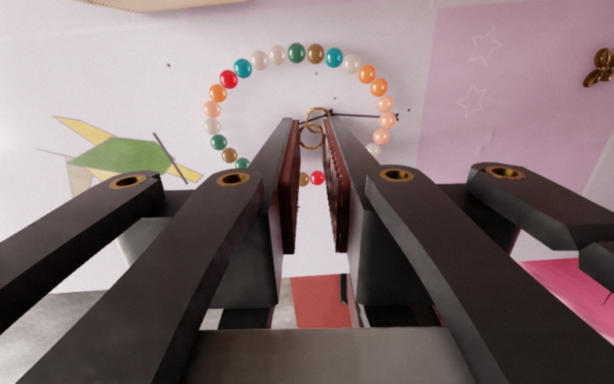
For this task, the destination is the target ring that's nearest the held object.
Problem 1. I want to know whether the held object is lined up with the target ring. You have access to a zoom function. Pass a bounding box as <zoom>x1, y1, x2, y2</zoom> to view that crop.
<zoom>260, 70, 360, 170</zoom>
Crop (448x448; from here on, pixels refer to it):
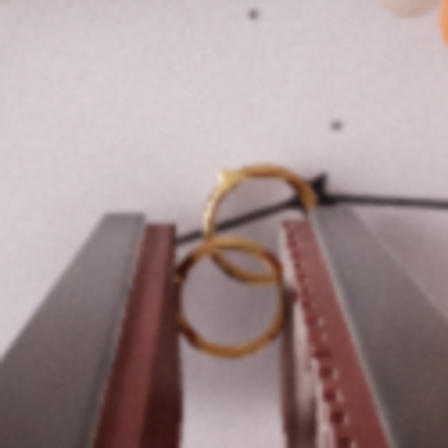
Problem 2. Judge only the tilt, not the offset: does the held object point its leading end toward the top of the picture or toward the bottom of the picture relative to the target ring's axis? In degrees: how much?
Hard to tell from this view: somewhere between 10° up and 19° down. I'd look again from closer, or from another side.
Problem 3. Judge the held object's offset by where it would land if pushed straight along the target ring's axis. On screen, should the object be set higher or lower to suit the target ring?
higher
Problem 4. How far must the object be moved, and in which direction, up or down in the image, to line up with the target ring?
6 mm up
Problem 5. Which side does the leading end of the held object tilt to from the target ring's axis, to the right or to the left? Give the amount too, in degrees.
Hard to tell from this view: probably between 25° left and 5° right. A closer look or another angle would help.
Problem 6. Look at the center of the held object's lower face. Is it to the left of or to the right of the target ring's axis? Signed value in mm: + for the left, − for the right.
3
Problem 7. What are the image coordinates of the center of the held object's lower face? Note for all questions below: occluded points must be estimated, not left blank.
x=233, y=294
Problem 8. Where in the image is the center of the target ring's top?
x=260, y=225
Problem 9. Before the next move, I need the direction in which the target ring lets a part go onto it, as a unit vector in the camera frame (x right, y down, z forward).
[-0.01, -0.48, 0.88]
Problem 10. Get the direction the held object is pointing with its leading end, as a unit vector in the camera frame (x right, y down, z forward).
[0.00, -0.46, 0.89]
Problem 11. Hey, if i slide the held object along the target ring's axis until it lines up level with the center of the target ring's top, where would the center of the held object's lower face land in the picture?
x=232, y=285
